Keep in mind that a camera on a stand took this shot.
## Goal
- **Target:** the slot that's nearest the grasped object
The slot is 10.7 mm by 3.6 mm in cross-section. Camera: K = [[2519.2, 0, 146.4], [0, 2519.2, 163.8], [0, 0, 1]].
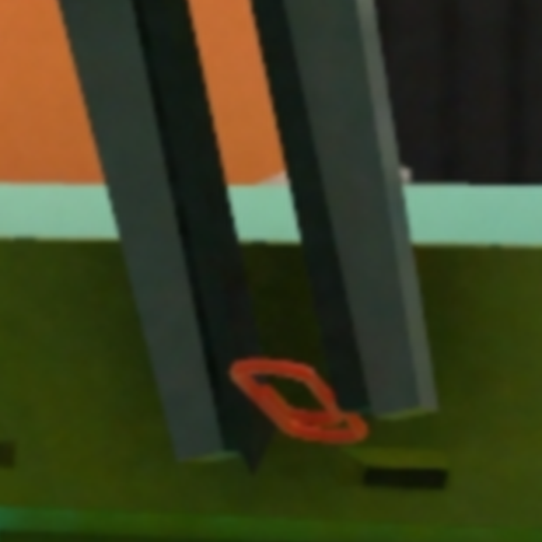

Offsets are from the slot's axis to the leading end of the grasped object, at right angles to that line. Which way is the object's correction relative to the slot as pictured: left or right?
Right

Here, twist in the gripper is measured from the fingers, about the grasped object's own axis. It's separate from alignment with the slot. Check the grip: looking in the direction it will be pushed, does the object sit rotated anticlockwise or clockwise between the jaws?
It sits rotated clockwise between the jaws.

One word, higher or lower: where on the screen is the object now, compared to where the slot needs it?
higher

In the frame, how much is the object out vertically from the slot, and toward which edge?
2 mm, toward the top edge

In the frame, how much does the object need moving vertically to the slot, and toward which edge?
2 mm, toward the bottom edge

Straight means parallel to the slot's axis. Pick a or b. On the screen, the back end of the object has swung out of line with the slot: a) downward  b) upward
b

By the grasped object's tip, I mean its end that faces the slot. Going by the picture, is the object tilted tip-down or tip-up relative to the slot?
tip-down

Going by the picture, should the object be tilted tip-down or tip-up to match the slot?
tip-up
